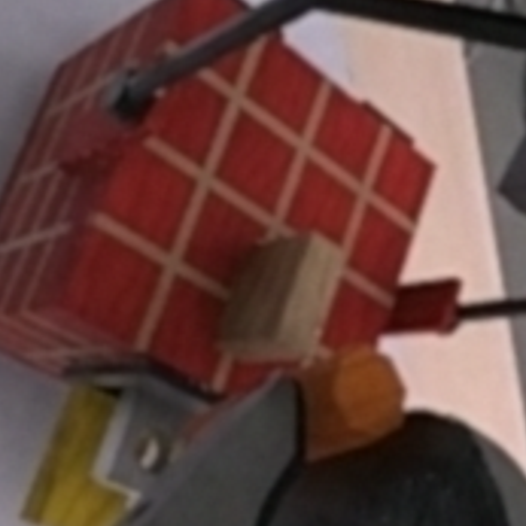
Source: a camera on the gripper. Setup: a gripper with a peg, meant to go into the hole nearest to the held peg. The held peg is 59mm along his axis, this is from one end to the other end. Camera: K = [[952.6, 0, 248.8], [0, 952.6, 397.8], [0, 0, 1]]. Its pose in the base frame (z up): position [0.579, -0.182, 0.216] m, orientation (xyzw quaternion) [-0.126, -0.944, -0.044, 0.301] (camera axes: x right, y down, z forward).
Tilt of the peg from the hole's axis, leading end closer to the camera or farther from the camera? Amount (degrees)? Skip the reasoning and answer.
5° farther
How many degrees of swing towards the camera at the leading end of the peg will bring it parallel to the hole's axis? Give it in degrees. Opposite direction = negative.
5
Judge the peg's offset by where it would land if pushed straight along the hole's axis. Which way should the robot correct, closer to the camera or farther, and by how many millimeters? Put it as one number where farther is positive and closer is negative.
+1.4 mm
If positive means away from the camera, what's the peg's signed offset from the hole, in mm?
-1.4 mm
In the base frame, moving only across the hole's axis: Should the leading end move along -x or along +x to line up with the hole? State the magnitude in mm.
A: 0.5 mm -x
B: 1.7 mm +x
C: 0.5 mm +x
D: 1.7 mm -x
D
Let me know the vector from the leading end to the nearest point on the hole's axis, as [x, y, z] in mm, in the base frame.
[-1.7, -0.4, 0.0]
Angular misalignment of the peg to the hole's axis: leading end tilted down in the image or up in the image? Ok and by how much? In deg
12° down
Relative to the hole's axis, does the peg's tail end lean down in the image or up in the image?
Up
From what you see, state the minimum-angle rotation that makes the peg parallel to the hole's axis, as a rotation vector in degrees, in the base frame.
[-13, 0, 0]
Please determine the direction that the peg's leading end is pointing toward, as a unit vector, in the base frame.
[0.01, 0.23, -0.97]
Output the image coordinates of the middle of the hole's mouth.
[154, 452]
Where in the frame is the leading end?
[177, 459]
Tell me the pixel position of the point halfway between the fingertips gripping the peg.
[305, 383]
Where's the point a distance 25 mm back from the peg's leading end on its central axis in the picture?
[245, 435]
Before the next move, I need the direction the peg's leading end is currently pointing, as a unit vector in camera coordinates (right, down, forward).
[-0.52, 0.22, 0.83]
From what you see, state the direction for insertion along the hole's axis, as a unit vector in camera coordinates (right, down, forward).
[-0.58, -0.01, 0.82]
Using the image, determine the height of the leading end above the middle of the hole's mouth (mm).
11.2
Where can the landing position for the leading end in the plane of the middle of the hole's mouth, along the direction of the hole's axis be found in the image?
[148, 456]
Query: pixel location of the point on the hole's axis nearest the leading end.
[184, 455]
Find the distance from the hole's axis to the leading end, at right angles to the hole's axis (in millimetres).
1.8
